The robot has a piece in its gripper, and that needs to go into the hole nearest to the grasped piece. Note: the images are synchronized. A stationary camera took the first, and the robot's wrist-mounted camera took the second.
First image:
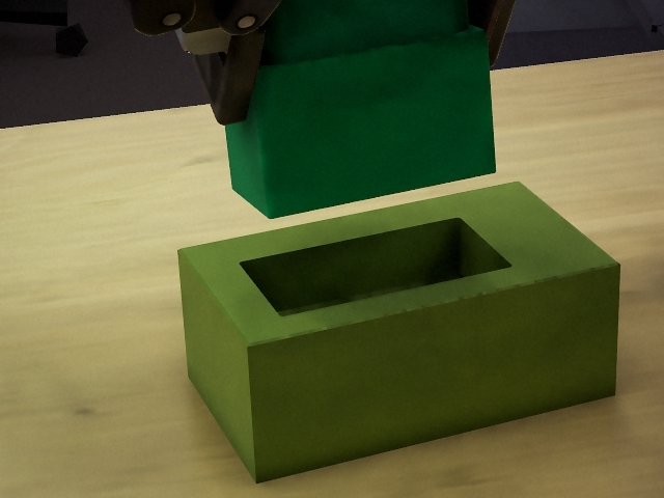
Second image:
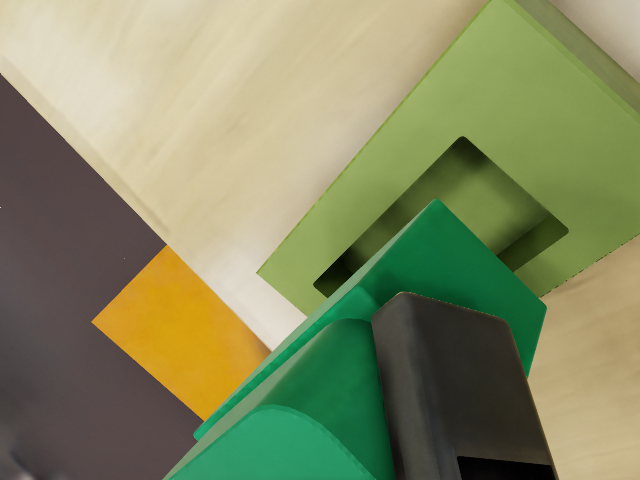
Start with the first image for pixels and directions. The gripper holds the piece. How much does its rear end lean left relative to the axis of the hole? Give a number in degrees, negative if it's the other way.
3
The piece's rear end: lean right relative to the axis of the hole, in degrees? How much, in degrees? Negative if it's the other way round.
-3
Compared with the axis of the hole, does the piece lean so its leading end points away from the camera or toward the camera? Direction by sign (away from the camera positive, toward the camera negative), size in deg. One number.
-7
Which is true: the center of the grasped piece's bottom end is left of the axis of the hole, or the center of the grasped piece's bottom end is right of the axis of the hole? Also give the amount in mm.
Left, 2 mm
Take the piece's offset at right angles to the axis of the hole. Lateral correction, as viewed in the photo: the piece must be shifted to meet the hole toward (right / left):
Right
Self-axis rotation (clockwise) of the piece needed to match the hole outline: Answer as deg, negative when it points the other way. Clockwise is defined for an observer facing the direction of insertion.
0
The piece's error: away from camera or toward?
Toward the camera.
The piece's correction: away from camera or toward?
Away from the camera.
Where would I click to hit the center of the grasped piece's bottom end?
(363, 180)
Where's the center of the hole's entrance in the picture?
(374, 264)
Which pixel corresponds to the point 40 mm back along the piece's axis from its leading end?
(349, 30)
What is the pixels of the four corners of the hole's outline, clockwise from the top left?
(237, 262), (459, 216), (513, 266), (280, 317)
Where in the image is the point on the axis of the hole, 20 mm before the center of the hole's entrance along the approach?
(372, 196)
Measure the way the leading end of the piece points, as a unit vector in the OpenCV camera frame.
[0.09, 0.94, 0.33]
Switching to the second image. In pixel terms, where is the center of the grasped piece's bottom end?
(394, 327)
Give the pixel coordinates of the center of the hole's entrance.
(423, 261)
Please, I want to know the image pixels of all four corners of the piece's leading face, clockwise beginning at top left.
(283, 340), (436, 196), (549, 308), (362, 423)
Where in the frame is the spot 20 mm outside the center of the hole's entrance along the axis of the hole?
(405, 305)
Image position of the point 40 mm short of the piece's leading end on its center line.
(310, 447)
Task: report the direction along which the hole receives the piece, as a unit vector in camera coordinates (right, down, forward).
[0.38, -0.49, 0.79]
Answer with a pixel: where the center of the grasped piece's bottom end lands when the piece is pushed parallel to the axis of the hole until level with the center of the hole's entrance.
(418, 269)
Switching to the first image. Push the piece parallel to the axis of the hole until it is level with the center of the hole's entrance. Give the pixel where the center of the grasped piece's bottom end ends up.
(366, 267)
